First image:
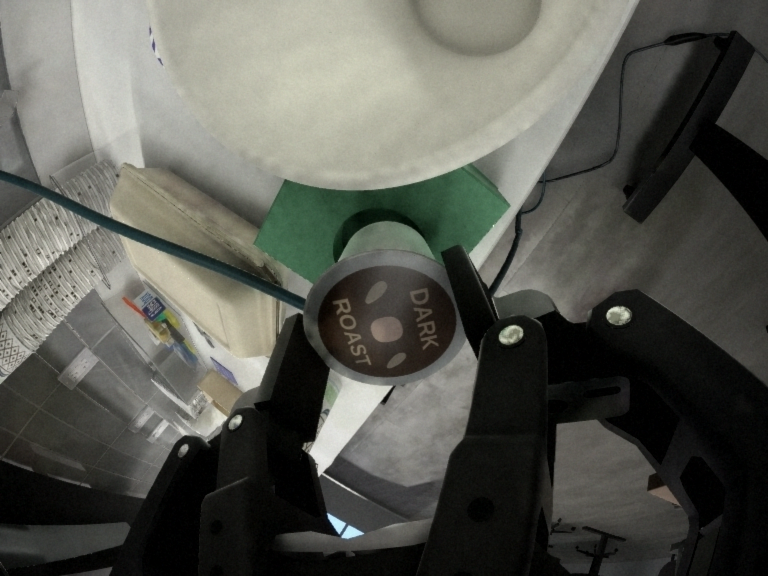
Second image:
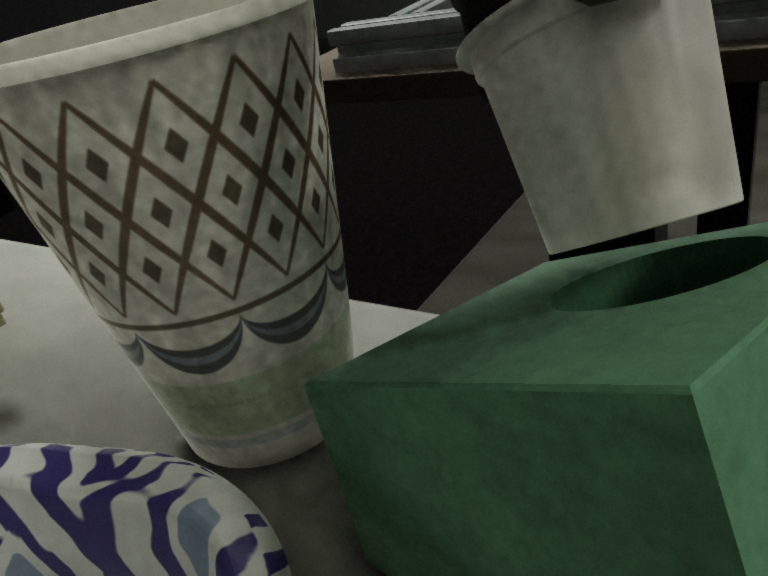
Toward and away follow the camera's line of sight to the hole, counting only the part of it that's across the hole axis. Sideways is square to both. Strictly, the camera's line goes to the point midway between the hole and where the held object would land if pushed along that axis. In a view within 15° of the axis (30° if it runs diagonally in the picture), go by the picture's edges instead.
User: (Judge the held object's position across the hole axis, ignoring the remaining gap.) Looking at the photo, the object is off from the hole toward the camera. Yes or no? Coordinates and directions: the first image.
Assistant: Yes

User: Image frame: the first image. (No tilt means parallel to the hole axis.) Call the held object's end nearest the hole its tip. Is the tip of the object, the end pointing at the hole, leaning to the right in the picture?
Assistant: No

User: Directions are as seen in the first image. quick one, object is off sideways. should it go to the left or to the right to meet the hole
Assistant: to the left
